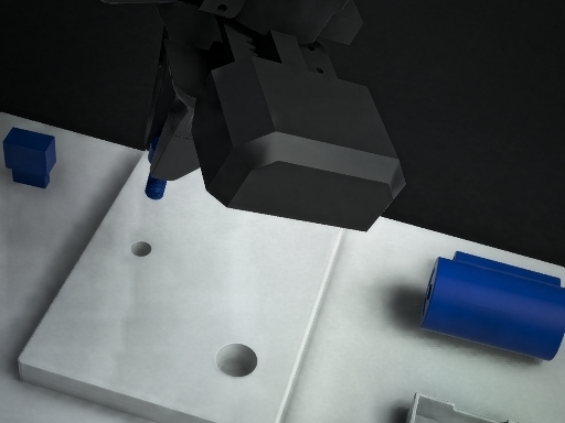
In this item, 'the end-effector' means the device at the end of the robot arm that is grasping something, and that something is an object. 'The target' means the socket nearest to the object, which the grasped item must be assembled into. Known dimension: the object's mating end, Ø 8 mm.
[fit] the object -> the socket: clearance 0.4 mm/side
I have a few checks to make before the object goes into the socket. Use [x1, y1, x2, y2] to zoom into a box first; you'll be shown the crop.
[90, 140, 220, 270]
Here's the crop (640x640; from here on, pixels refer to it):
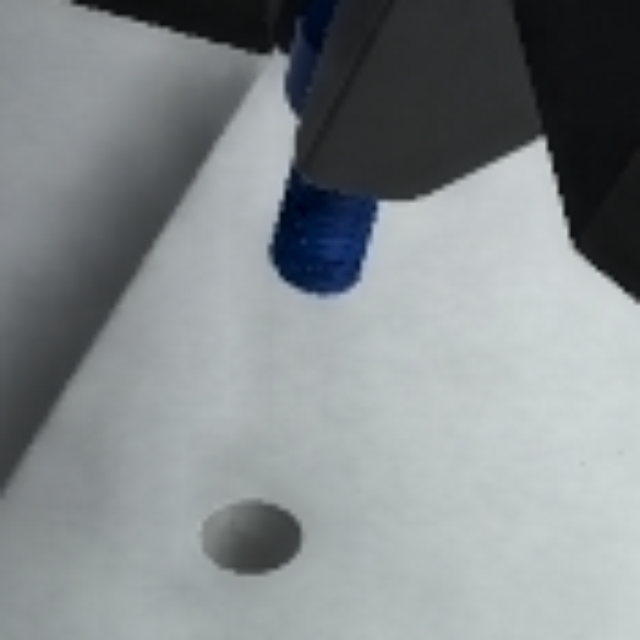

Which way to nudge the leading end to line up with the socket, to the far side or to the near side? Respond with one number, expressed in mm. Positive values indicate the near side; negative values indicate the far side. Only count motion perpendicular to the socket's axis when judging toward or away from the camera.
3

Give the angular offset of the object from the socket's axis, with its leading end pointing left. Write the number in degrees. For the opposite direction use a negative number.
9

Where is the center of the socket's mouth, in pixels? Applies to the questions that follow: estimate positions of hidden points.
(250, 535)

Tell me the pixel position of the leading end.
(314, 262)

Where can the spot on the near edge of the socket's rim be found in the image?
(249, 572)

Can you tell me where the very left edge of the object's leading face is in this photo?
(267, 256)

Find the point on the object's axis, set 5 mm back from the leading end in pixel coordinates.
(325, 223)

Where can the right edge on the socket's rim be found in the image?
(301, 537)

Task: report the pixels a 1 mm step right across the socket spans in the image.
11.2

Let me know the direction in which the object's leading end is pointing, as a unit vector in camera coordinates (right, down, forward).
[-0.27, 0.66, 0.70]

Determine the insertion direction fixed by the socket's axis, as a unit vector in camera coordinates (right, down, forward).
[-0.12, 0.72, 0.69]

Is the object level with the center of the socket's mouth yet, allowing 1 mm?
no

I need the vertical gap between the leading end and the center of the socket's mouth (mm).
32 mm
